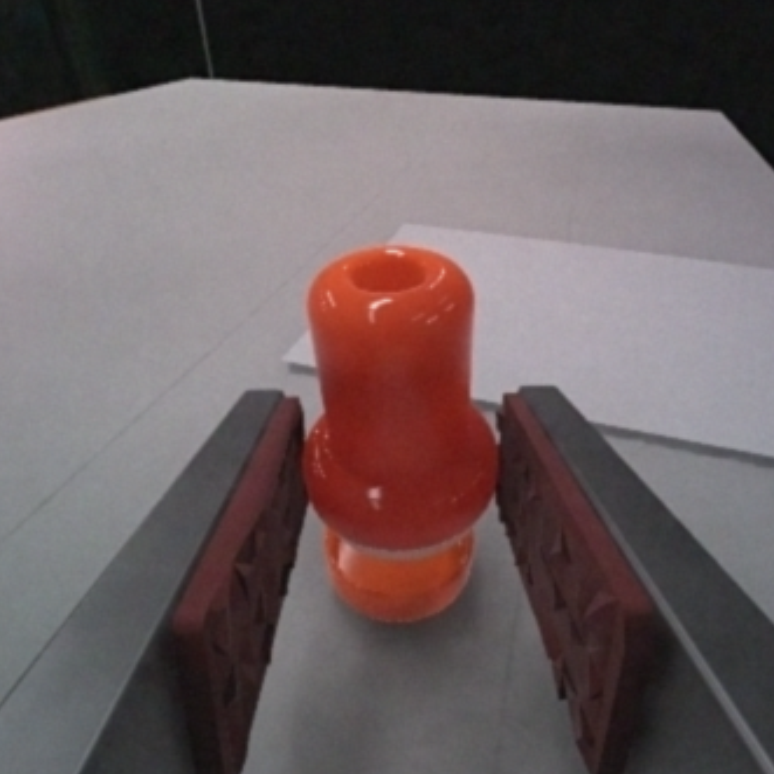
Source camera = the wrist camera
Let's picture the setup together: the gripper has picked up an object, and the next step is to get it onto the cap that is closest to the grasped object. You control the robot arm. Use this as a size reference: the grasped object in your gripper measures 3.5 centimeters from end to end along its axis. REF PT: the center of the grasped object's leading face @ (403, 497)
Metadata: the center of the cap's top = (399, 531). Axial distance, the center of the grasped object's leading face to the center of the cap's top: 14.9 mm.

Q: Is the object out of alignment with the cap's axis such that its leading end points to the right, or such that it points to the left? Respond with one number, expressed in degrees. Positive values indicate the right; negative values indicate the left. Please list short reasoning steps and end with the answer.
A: Leading end at (403, 497)
30 mm back along its center line: (391, 317)
If it were straight, that would be at (406, 313)
The difference has a component of 14.3 px to the left
At about 9.18 px/mm, that's 14.3 / 9.18 = 1.6 mm
Its rear end leans asin(1.6 / 30) = 3° that way, so its leading end points to the right
Answer: +3
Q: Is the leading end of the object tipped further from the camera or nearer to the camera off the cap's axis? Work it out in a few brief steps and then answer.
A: Leading end at (403, 497)
30 mm back along its center line: (391, 317)
If it were straight, that would be at (406, 313)
The difference has a component of 3.7 px nearer to the camera
At about 4.55 px/mm, that's 3.7 / 4.55 = 0.8 mm
Its rear end leans asin(0.8 / 30) = 2° that way, so its leading end points further from the camera
Answer: Further
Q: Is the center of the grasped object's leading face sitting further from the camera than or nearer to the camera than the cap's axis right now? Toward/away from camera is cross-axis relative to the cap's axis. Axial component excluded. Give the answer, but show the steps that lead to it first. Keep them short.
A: Leading end at (403, 497), cap at (399, 531)
Gap along the axis ≈ 14.9 mm
Pushed straight on, it lands at (402, 559)
Its miss has a component of 28.9 px nearer to the camera
Scale that way ≈ 5.08 px/mm
Offset = 28.9 / 5.08 = 5.7 mm
Answer: Nearer
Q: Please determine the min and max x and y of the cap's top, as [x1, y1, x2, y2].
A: [323, 475, 474, 598]
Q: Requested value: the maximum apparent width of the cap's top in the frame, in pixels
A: 151
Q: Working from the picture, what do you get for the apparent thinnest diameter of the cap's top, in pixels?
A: 123
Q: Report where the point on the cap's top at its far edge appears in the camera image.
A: (400, 475)
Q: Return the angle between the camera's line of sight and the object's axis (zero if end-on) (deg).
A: 40
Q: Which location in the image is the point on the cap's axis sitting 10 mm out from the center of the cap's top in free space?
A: (399, 490)
